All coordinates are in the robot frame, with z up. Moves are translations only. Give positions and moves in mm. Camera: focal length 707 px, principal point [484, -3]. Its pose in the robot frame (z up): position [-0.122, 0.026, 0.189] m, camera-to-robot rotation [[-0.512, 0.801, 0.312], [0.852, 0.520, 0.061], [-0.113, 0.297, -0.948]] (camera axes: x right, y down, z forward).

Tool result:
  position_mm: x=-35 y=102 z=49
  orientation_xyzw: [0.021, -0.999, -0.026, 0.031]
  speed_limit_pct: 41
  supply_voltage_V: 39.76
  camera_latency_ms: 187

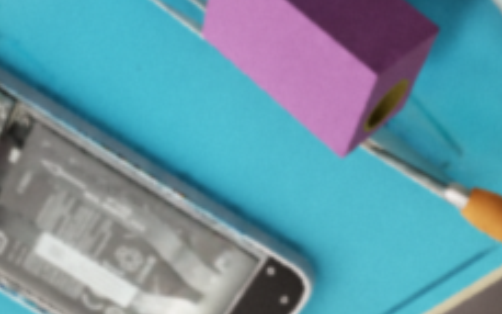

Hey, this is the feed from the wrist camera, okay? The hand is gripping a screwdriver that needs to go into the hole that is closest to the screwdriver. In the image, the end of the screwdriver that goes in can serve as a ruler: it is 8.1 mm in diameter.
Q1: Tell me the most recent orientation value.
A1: [0.021, -0.999, -0.026, 0.031]
